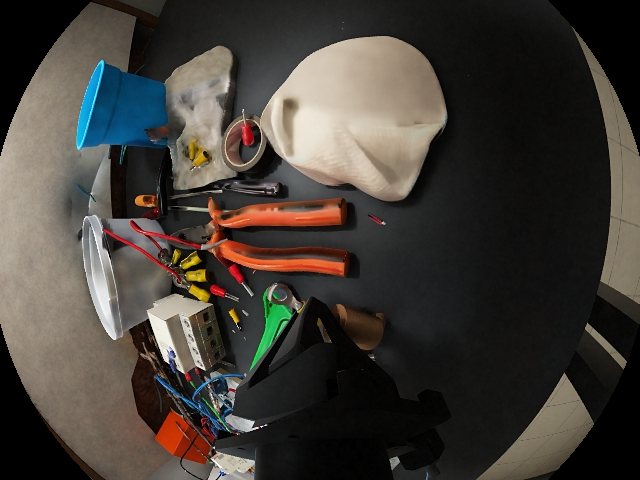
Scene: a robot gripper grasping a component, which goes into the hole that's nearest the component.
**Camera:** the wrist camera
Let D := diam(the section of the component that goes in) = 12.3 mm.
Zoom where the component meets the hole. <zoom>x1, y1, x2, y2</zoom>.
<zoom>250, 250, 370, 370</zoom>
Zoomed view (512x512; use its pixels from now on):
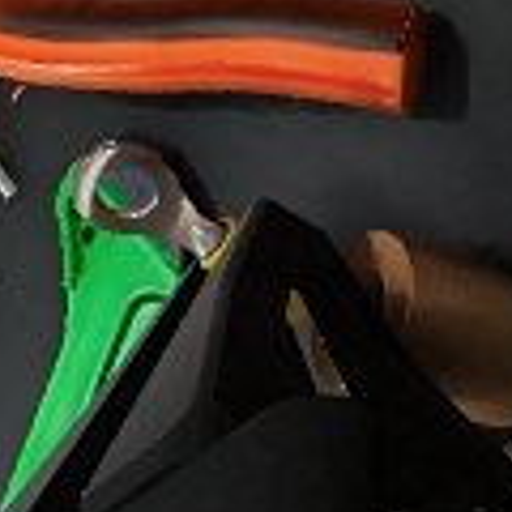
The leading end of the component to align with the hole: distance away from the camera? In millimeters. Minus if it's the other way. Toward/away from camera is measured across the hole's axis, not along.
-2.7
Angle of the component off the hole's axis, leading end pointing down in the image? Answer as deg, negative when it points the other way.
9
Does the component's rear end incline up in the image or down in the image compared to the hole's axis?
Up
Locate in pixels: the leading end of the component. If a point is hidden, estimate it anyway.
(305, 290)
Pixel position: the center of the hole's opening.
(357, 309)
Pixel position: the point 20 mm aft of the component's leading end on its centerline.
(209, 238)
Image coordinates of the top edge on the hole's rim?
(371, 267)
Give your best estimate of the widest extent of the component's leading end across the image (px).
72
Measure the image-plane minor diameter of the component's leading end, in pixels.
36
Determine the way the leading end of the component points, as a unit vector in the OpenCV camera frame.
[0.76, 0.56, 0.32]
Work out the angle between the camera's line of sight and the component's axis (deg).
60
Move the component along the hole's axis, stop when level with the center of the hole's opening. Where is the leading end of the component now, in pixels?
(350, 304)
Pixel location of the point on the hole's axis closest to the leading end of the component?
(311, 295)
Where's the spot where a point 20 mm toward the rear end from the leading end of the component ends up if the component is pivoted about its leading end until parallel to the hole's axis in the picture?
(200, 256)
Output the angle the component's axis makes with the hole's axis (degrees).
9
